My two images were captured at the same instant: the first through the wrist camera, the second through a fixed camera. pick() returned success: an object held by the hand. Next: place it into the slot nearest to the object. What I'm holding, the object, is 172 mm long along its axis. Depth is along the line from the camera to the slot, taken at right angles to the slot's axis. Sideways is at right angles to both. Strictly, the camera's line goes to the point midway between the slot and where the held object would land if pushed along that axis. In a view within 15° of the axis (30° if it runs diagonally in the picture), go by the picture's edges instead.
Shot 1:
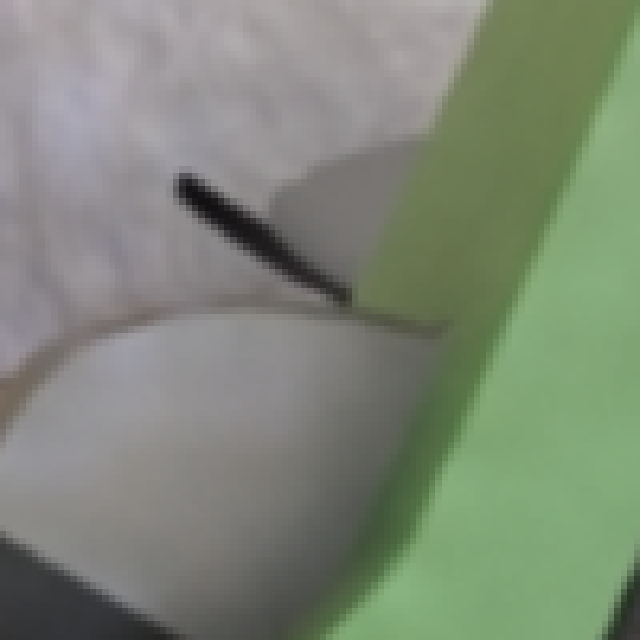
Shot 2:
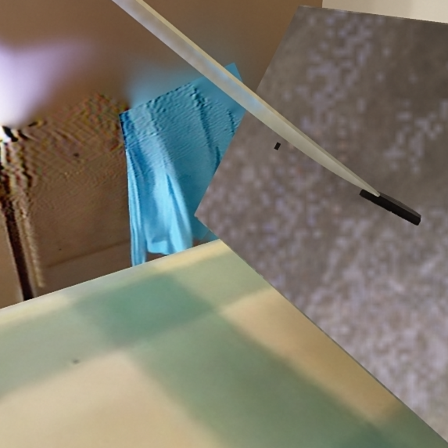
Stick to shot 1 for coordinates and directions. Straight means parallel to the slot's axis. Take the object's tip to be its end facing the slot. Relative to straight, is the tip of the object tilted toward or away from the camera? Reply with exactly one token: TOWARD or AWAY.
AWAY
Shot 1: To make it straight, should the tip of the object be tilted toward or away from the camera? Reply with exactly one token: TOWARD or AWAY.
TOWARD
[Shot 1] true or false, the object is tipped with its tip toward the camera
false
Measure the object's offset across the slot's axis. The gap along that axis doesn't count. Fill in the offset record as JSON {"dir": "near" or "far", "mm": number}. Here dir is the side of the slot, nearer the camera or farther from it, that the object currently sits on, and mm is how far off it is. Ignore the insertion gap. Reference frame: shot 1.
{"dir": "far", "mm": 1.9}
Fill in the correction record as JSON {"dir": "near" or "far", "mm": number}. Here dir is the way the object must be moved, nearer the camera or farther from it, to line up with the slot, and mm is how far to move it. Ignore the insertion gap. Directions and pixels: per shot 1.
{"dir": "near", "mm": 1.9}
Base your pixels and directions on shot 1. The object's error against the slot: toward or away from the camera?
Away
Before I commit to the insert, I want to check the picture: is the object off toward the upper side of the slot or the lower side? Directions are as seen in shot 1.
It's off toward the lower side in the picture.
